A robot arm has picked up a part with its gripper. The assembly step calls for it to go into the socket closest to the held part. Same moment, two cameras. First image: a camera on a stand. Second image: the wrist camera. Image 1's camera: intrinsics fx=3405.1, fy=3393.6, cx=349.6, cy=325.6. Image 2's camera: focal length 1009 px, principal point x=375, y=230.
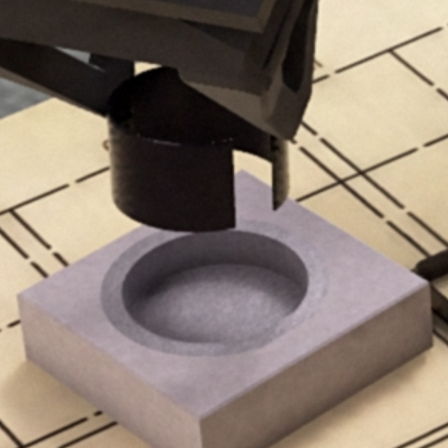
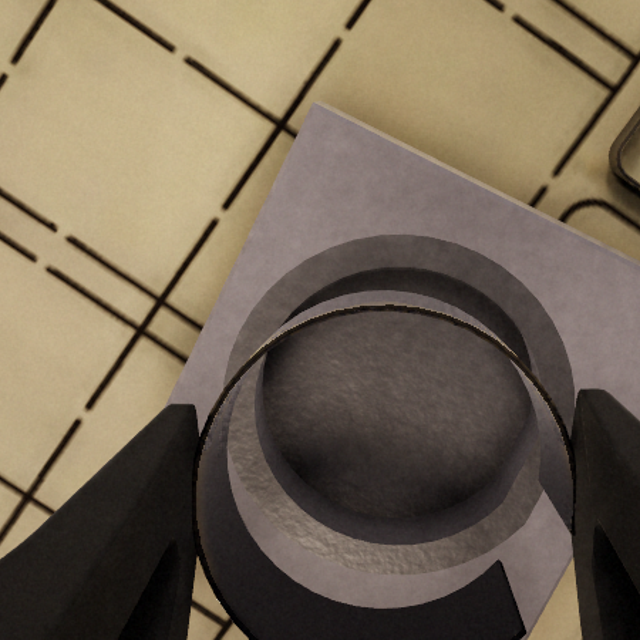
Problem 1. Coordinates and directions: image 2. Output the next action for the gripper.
Tilt the part's tail end 7 deg away from the camera, pivoting on its leading end. Move the part 2.4 mm right and 2.8 mm away from the camera. Then guide it straight in.
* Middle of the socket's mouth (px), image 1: x=215, y=285
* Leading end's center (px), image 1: x=200, y=188
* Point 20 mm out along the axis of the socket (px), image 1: x=207, y=220
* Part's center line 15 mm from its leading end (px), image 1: x=198, y=134
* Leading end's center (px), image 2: x=383, y=452
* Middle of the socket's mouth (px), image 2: x=398, y=408
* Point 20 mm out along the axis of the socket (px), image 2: x=400, y=452
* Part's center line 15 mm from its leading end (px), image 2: x=384, y=481
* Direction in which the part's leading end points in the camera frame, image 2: [0.00, -0.01, 1.00]
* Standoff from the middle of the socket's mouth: 27.2 mm
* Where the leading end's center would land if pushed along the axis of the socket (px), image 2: x=383, y=392
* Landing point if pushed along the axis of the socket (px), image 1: x=210, y=277
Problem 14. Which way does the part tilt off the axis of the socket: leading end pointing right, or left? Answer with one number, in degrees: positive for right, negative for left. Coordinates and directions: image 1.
-3
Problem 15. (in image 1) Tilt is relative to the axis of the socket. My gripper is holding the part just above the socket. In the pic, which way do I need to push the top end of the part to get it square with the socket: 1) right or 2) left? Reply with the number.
2
